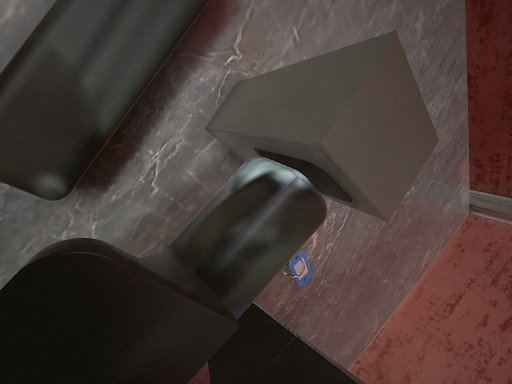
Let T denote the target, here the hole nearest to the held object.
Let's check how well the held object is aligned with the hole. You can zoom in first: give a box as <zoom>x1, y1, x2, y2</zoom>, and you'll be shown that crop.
<zoom>190, 90, 430, 330</zoom>
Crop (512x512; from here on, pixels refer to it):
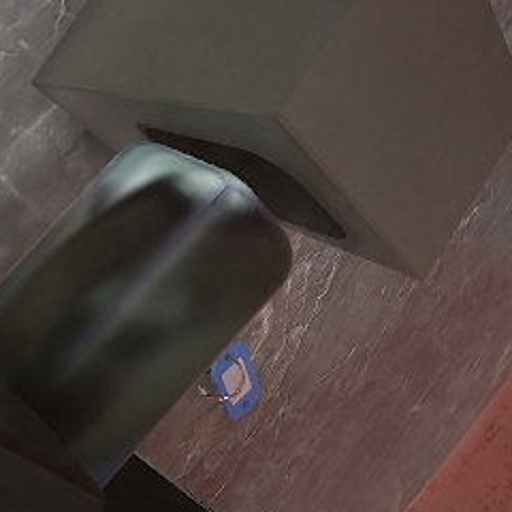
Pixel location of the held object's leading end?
x=218, y=183
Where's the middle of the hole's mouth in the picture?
x=234, y=179
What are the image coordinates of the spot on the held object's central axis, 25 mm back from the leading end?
x=134, y=275
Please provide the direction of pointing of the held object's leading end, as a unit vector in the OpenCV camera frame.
[0.67, -0.74, 0.03]
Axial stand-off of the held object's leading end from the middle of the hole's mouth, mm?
4.6 mm
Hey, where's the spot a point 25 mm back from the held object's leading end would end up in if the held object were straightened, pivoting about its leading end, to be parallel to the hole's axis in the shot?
x=149, y=287
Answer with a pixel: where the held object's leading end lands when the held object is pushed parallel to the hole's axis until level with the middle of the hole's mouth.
x=230, y=164
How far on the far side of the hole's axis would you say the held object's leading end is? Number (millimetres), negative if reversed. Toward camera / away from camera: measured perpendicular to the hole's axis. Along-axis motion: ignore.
-9.1
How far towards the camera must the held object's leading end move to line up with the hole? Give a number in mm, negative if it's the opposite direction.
-9.1
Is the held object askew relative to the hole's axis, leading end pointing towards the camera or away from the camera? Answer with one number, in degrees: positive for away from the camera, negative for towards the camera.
0
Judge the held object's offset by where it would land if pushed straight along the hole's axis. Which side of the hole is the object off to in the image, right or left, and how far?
Left, 2.3 mm
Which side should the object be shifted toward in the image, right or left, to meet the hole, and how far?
Right, 2.3 mm
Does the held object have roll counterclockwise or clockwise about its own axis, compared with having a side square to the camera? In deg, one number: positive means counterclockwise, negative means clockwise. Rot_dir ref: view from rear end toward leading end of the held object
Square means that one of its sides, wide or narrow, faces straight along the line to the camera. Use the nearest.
-32
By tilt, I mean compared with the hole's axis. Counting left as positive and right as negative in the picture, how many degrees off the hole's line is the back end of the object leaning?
9°
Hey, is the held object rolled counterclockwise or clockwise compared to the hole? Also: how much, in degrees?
4 degrees counterclockwise
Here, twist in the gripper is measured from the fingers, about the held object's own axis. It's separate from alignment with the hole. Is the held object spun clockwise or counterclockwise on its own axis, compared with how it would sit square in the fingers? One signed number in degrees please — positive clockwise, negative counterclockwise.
2
